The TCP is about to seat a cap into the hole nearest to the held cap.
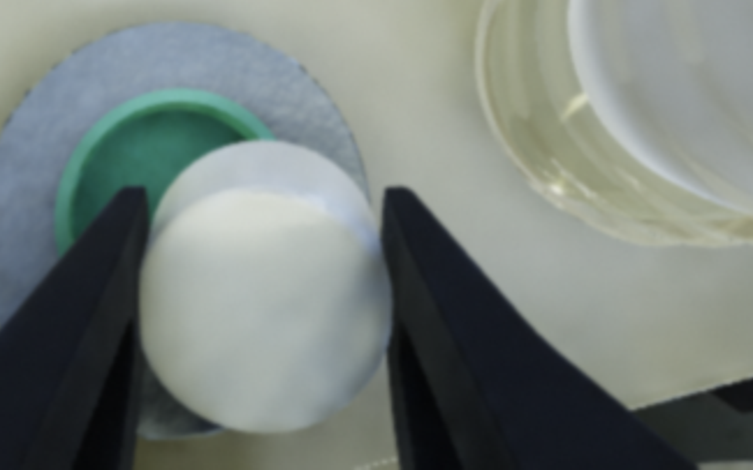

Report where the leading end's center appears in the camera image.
(264, 252)
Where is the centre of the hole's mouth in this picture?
(179, 212)
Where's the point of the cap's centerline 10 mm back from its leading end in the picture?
(263, 291)
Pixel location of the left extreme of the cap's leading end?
(148, 244)
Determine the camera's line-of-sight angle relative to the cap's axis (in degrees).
26
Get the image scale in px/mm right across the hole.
6.7
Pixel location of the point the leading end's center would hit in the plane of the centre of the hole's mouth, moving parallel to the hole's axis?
(246, 251)
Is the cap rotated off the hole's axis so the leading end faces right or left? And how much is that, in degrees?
9° right
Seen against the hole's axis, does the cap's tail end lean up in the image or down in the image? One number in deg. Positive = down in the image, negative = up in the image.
+25
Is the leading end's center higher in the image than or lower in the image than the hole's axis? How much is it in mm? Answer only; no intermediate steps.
5.5 mm lower
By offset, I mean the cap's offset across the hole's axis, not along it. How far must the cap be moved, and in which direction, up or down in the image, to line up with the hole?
5.5 mm up
